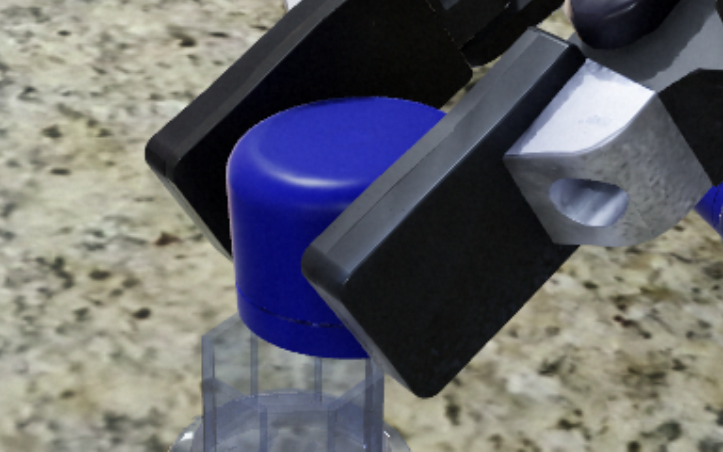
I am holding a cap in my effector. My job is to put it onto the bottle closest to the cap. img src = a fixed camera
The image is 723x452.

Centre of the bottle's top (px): (292, 354)
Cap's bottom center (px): (362, 298)
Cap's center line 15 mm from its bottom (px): (354, 181)
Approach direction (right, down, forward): [-0.01, 0.87, 0.49]
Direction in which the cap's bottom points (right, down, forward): [0.08, 0.93, 0.35]
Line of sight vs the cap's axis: 62.5 degrees
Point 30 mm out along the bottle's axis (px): (296, 150)
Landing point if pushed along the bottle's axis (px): (358, 418)
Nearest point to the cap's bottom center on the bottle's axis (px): (294, 236)
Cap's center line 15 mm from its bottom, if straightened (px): (366, 191)

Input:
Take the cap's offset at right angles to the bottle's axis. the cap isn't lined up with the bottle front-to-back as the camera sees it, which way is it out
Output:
forward, toward the camera

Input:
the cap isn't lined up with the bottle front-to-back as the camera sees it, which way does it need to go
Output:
back, away from the camera

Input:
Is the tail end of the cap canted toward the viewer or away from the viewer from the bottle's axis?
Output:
Away

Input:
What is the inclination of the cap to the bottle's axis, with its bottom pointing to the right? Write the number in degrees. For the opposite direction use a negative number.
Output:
5.2

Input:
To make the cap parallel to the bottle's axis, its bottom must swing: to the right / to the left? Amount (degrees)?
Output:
5.2 degrees left
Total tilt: 9.9 degrees
